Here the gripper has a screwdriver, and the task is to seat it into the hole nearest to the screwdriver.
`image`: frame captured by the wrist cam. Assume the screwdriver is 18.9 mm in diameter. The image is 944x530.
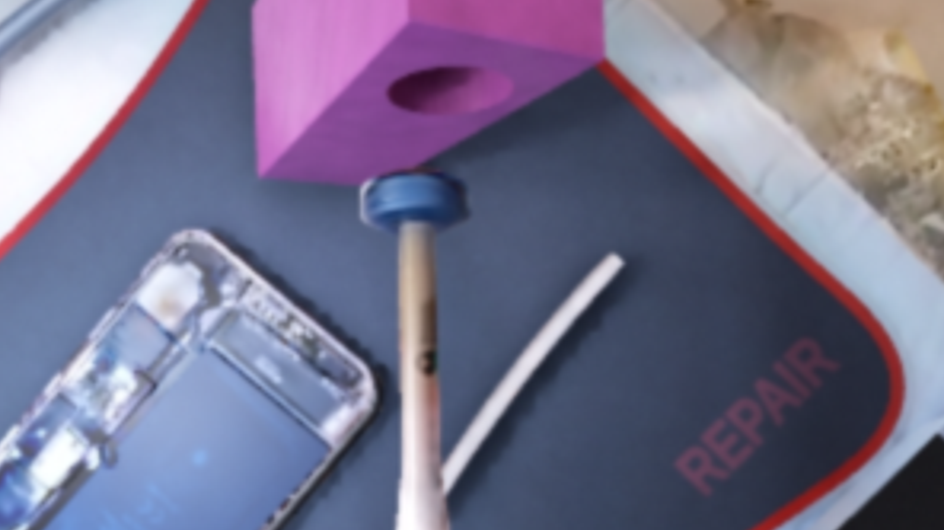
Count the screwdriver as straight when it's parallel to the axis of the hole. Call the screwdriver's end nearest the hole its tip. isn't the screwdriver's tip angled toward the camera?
no
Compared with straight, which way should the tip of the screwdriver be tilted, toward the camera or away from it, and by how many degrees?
Toward the camera, 7°
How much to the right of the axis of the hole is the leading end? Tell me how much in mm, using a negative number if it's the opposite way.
-6.4
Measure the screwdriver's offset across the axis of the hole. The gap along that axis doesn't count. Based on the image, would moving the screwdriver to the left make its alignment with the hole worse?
Yes
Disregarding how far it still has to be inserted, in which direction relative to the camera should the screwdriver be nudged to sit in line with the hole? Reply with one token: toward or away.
away
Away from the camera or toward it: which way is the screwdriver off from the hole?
toward
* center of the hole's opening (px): (449, 92)
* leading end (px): (415, 180)
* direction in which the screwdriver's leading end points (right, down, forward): [-0.01, -0.99, 0.11]
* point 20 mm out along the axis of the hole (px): (453, 206)
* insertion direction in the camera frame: [-0.03, -1.00, -0.02]
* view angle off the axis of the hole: 70°
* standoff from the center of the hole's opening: 16.2 mm
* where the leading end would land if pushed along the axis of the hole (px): (412, 85)
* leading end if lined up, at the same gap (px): (452, 184)
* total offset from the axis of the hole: 7.6 mm
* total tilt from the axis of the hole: 7°
